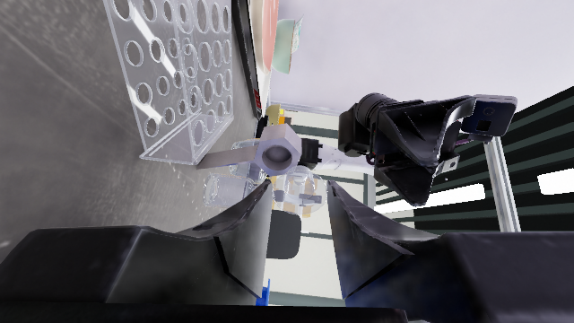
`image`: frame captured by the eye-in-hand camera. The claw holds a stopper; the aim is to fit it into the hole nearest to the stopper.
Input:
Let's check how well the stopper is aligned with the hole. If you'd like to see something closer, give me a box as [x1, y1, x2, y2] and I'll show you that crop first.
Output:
[250, 100, 360, 210]
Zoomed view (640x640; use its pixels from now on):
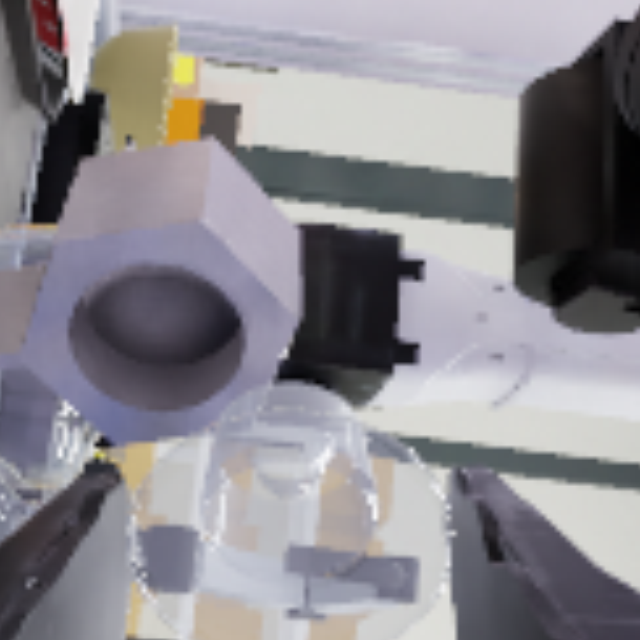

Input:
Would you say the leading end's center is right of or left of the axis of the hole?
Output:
Right

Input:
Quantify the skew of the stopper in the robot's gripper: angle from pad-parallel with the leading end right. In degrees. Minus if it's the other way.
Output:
0

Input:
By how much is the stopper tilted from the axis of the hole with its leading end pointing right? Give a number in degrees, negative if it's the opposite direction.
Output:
-1

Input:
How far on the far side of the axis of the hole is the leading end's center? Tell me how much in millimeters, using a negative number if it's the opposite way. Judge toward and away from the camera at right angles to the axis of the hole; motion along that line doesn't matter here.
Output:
-6.2
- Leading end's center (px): (288,442)
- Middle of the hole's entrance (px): (156,340)
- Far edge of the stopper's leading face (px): (280,500)
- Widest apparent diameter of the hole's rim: 177 px
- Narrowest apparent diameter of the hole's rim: 147 px
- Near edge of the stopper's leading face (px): (296,380)
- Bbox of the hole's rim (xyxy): [68, 263, 244, 411]
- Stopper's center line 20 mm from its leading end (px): (289,544)
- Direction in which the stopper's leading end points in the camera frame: [0.04, -0.55, 0.83]
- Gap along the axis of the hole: 32.2 mm
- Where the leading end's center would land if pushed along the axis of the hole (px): (288,318)
